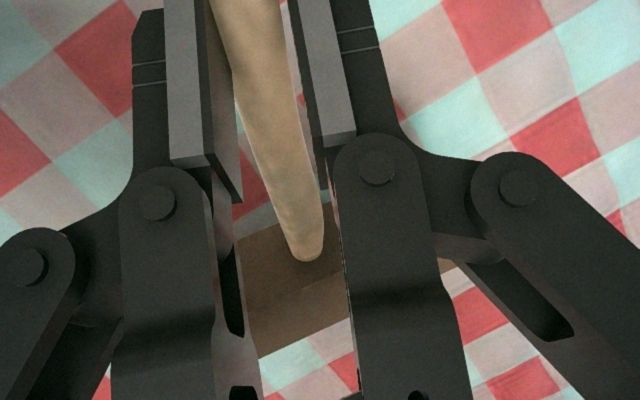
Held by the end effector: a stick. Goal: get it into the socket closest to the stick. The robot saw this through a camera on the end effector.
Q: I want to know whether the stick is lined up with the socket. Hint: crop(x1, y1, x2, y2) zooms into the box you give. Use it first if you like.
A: crop(190, 160, 360, 330)
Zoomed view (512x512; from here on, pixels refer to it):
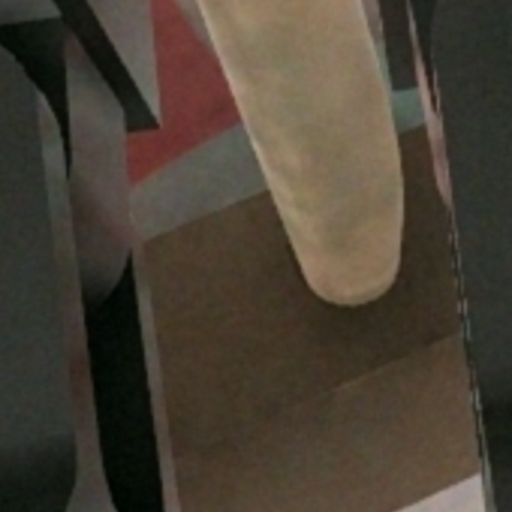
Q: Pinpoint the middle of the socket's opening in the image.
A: (347, 243)
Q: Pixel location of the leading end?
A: (351, 260)
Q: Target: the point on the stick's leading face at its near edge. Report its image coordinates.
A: (359, 305)
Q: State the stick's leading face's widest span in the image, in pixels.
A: 99 px
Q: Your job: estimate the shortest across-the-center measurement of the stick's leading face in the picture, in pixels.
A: 90 px
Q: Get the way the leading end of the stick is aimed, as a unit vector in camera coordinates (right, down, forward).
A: [0.06, 0.47, 0.88]
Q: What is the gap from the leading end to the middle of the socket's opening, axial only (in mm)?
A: 6.6 mm
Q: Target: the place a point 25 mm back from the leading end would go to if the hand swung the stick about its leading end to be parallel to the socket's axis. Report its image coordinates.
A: (332, 159)
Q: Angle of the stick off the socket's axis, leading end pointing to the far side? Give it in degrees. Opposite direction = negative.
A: 4.3
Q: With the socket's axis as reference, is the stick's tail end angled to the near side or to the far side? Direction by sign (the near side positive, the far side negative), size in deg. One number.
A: 4.3
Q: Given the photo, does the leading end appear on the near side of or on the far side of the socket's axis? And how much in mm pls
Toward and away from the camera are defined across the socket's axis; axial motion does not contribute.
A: near side, 6.1 mm
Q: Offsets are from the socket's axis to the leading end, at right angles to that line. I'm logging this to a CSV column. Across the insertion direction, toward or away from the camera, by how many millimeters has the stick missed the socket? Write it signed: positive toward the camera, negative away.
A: 6.1
